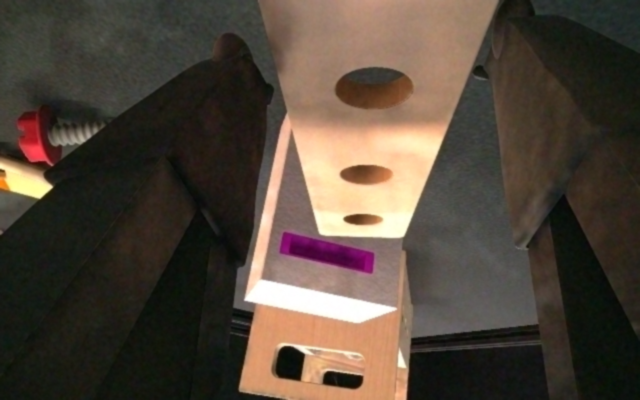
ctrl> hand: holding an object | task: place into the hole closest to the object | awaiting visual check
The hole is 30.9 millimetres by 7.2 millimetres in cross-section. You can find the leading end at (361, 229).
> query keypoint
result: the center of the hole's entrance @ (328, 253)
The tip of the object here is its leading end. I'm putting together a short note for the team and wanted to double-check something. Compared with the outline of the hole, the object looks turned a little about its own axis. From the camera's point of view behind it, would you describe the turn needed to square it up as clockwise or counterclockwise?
Clockwise
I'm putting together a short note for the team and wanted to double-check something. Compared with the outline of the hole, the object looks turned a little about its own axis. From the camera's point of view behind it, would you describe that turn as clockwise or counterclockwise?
Counterclockwise
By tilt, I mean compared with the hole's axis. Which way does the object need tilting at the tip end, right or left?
Left
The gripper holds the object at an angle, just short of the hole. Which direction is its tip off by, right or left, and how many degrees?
Right, 19 degrees
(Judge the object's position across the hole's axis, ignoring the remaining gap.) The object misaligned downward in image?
No
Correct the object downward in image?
Yes
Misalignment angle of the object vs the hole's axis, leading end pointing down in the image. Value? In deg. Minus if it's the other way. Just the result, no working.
-3
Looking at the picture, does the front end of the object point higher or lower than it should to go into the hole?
higher
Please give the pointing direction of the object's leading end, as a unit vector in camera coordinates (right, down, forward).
[0.07, 0.32, 0.95]
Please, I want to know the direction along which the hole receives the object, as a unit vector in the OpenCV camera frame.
[-0.27, 0.35, 0.90]
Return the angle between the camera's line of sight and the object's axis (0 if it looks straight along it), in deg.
15
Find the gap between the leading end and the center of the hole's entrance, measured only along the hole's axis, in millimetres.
26
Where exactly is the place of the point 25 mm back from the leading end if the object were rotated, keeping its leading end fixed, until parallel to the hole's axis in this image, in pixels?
(390, 204)
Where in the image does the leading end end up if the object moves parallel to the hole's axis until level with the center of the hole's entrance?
(338, 249)
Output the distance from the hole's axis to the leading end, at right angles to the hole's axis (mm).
5
